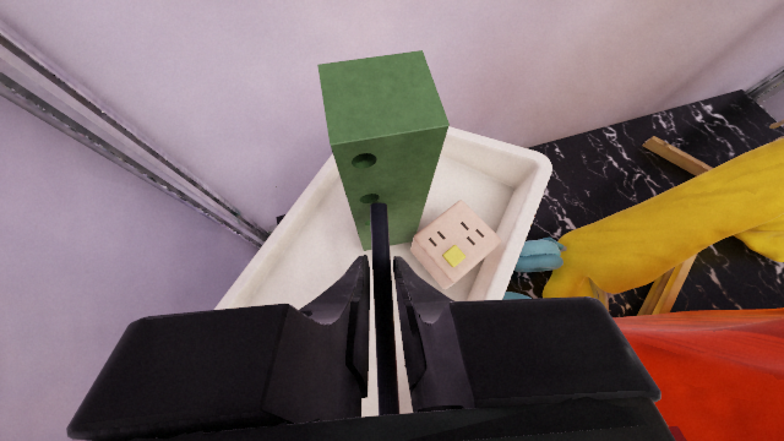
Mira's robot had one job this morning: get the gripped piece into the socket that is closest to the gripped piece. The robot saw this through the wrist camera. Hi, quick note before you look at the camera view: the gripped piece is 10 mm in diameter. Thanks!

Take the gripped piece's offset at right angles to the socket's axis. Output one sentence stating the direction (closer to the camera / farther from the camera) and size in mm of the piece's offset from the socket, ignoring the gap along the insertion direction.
The piece is 2.6 mm farther from the camera.

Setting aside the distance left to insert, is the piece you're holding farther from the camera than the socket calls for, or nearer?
Farther

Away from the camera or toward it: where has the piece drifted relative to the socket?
Away from it

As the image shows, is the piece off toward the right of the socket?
Yes

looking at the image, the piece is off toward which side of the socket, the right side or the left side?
the right side

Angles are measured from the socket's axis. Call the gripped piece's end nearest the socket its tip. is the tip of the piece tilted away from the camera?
no

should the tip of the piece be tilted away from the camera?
yes

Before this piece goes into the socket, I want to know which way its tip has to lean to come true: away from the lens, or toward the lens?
Away from the lens

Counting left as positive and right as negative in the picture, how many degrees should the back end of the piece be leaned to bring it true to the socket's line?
-9°

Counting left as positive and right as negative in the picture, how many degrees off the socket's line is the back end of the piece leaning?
9°

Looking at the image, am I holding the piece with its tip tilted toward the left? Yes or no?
No
